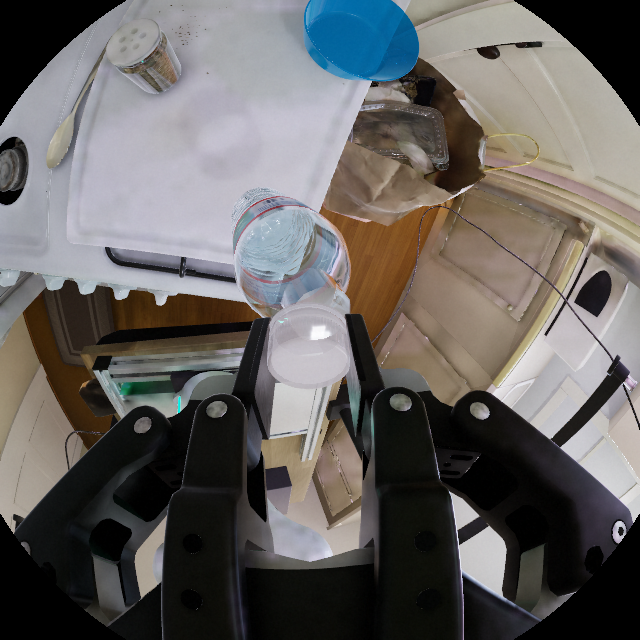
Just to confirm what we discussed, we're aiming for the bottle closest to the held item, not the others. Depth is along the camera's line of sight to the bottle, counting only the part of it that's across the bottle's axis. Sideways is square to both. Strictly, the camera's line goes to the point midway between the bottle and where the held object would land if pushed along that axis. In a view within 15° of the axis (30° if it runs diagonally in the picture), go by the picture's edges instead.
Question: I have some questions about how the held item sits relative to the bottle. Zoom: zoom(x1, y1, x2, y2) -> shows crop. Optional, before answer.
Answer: zoom(210, 260, 380, 430)
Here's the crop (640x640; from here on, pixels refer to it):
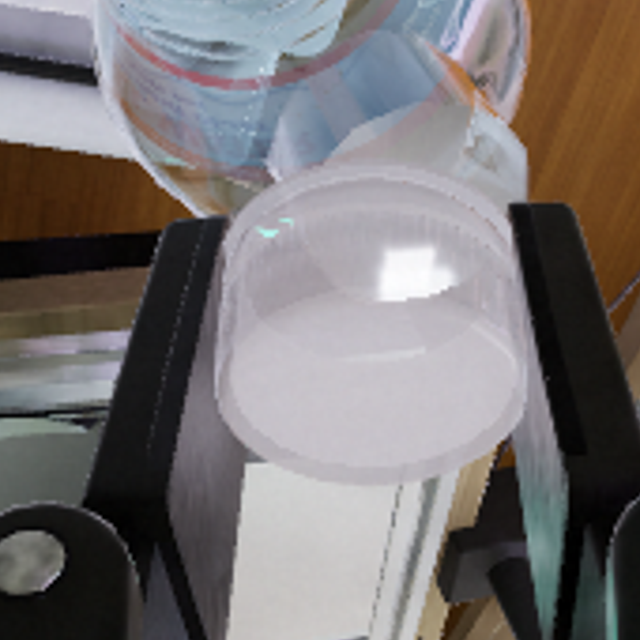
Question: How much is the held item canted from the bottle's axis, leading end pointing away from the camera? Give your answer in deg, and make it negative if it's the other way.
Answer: 0.0
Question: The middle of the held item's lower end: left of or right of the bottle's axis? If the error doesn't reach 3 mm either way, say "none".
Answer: Left
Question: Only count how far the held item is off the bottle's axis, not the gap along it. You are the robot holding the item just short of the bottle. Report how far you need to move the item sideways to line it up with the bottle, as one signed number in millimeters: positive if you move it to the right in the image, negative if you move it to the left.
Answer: +7 mm
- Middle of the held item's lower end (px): (370, 278)
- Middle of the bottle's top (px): (419, 208)
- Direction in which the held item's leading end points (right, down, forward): [-0.05, -0.66, 0.75]
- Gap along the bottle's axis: 0.008 m
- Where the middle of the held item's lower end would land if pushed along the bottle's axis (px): (347, 229)
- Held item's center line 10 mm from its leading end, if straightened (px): (403, 347)
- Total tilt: 16.3°
